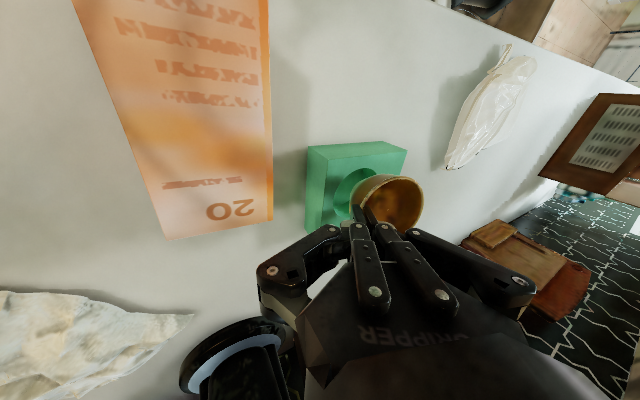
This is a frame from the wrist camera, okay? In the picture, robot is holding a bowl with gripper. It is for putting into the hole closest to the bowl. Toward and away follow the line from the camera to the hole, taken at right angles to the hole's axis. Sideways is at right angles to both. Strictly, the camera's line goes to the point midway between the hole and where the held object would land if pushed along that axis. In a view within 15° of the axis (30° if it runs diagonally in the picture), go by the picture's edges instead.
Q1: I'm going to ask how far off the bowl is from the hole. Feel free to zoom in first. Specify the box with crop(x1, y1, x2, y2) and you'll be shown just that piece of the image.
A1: crop(300, 120, 410, 230)
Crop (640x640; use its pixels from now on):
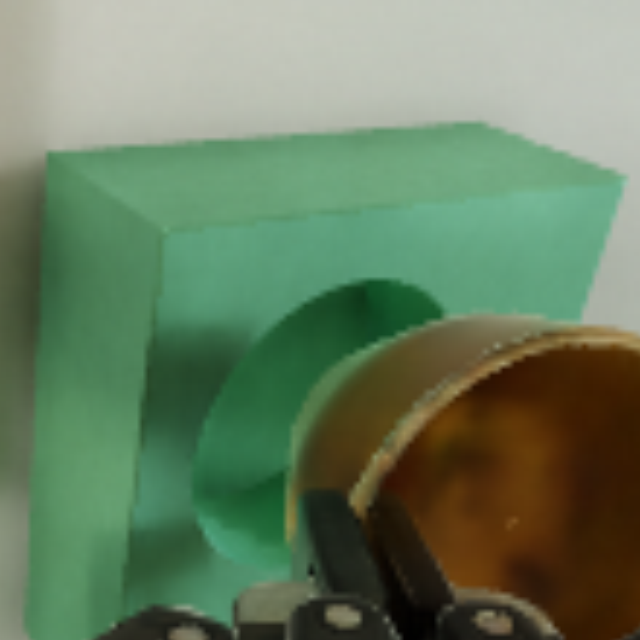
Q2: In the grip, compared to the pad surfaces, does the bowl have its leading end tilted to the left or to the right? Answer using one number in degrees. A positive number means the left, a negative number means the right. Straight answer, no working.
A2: 20
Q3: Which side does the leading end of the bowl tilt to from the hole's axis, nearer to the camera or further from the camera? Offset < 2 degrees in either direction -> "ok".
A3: further
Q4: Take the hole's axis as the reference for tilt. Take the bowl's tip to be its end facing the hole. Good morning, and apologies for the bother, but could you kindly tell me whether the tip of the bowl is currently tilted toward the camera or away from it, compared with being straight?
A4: Away
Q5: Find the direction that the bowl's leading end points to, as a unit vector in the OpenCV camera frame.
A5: [-0.32, -0.39, 0.86]
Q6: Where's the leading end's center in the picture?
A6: (371, 431)
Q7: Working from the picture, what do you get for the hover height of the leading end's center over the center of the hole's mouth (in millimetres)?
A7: 7.0 mm
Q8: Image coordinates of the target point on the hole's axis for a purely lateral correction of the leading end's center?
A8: (352, 449)
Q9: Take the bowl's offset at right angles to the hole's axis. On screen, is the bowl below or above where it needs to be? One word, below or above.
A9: above
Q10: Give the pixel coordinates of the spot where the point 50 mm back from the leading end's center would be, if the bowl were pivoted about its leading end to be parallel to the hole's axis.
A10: (565, 573)
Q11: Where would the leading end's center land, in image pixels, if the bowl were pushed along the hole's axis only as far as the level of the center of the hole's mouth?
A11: (348, 414)
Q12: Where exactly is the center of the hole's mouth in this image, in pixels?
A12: (331, 433)
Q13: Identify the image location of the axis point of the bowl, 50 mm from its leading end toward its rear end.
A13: (535, 543)
